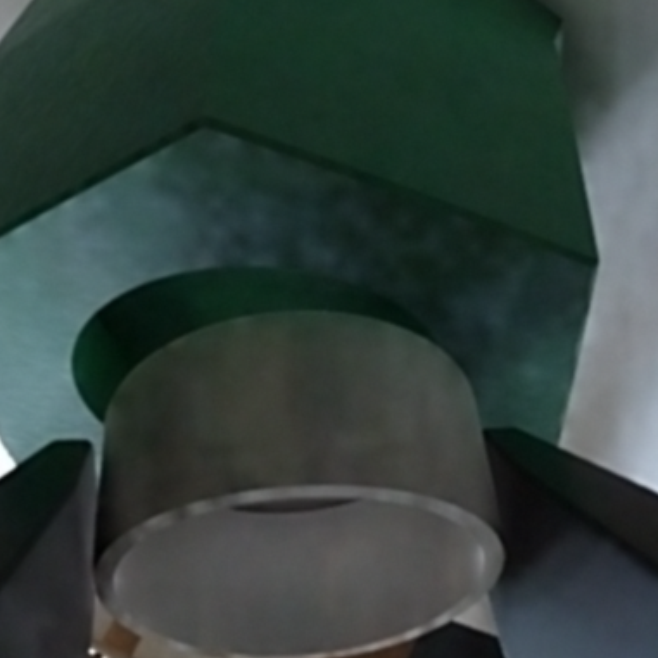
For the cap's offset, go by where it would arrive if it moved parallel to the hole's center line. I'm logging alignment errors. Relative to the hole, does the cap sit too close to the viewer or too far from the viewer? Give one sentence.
It sits too close to the viewer.
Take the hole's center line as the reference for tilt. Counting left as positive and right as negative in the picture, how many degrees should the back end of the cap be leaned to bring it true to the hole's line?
5°
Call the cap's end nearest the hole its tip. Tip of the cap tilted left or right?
Left
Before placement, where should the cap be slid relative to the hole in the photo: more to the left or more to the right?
It should be slid more to the left.
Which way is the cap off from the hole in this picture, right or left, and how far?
Right, 3 mm
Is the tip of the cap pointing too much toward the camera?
No
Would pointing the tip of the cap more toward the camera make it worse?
No
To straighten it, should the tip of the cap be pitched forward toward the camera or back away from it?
The tip should be pitched forward toward the camera.
